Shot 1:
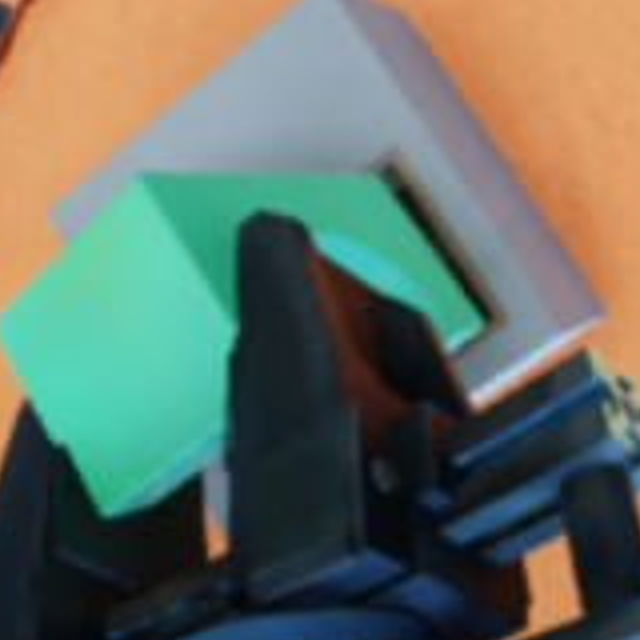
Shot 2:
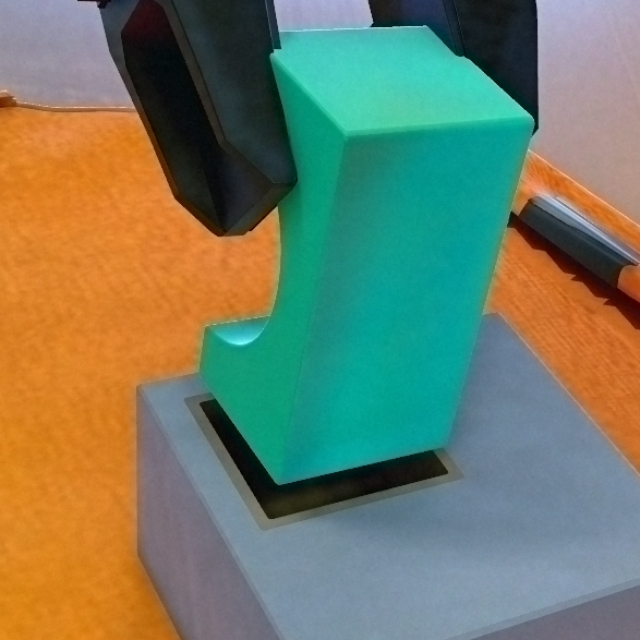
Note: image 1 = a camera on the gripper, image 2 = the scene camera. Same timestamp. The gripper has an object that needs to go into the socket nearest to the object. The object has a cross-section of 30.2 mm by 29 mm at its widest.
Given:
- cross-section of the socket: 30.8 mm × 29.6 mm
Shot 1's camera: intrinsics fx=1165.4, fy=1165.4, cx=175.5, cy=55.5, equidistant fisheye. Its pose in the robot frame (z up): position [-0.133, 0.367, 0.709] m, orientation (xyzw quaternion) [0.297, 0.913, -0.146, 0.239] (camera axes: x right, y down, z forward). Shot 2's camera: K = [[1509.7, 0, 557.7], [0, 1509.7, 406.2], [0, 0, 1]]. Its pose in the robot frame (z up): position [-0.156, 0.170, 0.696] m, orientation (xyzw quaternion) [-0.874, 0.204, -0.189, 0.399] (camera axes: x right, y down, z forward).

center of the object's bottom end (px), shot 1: (362,306)
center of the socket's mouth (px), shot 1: (366,293)
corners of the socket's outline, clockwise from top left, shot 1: (249,268), (392,160), (494,318), (339,421)
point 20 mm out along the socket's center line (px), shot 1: (313,301)
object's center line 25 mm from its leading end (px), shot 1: (278,323)
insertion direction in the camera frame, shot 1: [0.52, 0.12, 0.84]
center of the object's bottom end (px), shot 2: (321,411)
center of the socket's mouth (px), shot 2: (323,437)
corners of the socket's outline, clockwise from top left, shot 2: (198,402), (370,366), (449,473), (269,520)
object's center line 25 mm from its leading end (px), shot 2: (348,283)
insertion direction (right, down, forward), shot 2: [-0.17, 0.77, 0.61]
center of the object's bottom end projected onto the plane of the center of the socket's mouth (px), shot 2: (320,429)
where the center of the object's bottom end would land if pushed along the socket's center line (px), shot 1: (371,304)

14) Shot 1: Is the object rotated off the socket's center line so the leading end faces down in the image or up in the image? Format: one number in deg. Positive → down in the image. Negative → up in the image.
-0.8

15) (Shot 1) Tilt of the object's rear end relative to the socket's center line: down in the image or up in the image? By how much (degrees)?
0.8° down

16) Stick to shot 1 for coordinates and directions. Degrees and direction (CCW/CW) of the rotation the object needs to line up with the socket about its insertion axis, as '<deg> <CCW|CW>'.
3.8 CW

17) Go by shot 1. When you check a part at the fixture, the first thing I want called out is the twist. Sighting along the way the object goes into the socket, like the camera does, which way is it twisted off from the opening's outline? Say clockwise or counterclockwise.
counterclockwise

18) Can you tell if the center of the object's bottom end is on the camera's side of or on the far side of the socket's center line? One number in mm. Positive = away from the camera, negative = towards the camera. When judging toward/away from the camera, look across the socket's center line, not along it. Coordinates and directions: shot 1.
0

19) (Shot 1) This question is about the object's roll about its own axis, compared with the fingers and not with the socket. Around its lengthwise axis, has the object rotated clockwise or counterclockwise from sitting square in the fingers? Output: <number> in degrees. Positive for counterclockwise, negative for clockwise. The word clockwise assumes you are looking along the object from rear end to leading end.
5.7

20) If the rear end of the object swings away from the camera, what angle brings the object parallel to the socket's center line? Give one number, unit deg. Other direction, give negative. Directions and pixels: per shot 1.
-5.1

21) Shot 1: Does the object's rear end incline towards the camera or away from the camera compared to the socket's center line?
away

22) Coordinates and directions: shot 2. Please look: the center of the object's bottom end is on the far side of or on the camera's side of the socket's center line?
far side

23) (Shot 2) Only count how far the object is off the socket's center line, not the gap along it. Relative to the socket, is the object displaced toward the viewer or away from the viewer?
Away from the viewer

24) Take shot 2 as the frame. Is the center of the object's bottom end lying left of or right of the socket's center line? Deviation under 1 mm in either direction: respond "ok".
ok
